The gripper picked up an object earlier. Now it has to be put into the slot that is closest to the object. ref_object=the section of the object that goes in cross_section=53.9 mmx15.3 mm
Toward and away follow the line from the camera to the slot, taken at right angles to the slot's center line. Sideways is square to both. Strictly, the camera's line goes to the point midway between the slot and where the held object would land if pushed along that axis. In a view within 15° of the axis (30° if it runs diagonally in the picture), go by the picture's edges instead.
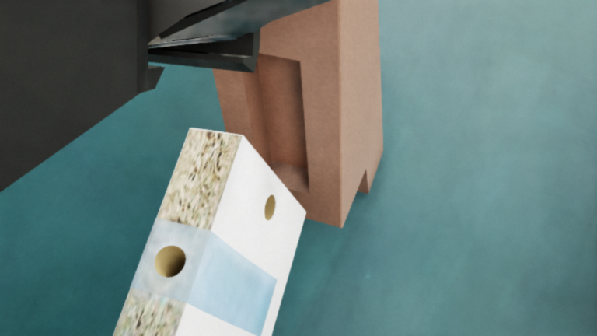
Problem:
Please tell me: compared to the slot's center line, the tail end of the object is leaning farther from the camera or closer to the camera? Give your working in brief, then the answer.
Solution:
If it were straight, the object would be seen about 56° from end-on
It's seen about 72° from end-on
Its tail end leans 72 - 56 = 16° farther from the camera, so its leading end points closer to the camera
So: Farther

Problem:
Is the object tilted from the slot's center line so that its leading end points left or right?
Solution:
Left

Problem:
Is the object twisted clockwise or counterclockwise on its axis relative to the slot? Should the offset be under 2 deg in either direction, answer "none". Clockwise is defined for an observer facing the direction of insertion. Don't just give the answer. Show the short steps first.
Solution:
Across its leading end, its midline runs from (231, 170) to (279, 177)
Matched to the slot, that would run from (230, 169) to (280, 179)
So it's rolled about 8° counterclockwise
So: Counterclockwise
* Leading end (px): (255, 174)
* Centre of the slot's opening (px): (277, 129)
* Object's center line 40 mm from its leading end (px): (210, 312)
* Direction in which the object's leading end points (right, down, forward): [0.27, -0.90, 0.33]
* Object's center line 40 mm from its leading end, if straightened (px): (191, 292)
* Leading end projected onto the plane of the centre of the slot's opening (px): (278, 131)
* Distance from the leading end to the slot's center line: 0.9 mm
